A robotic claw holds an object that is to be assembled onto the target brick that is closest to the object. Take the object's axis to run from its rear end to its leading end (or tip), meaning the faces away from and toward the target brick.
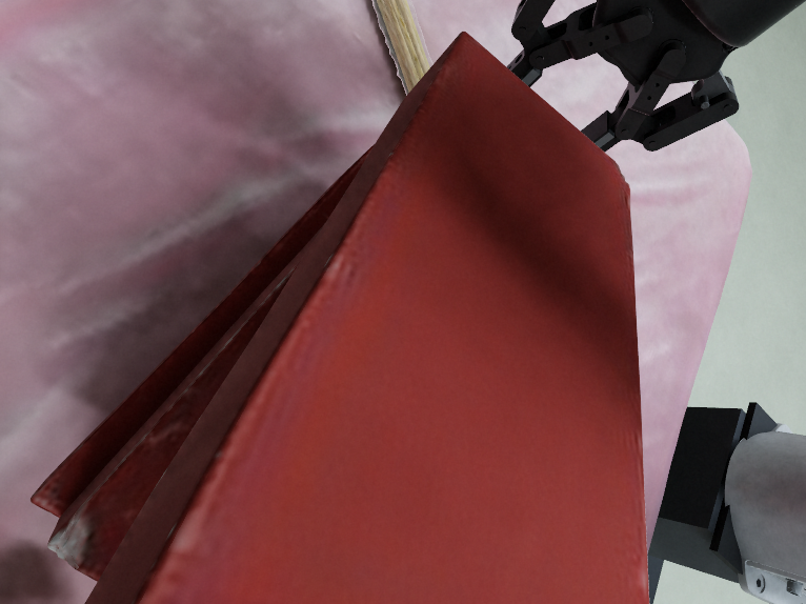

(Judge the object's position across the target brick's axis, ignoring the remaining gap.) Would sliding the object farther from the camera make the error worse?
No
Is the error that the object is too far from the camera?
No
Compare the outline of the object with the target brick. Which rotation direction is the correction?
Clockwise
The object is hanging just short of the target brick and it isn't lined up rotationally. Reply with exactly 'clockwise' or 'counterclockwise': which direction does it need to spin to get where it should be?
clockwise
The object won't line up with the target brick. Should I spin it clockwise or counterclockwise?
Spin it 6.9° clockwise.
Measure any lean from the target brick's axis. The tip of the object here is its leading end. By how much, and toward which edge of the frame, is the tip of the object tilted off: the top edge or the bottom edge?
17.6° toward the bottom edge
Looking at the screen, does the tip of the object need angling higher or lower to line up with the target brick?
Higher
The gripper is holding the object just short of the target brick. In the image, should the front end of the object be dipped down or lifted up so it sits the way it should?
up
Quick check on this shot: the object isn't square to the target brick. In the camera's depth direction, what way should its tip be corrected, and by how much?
Away from the camera, 13.1°
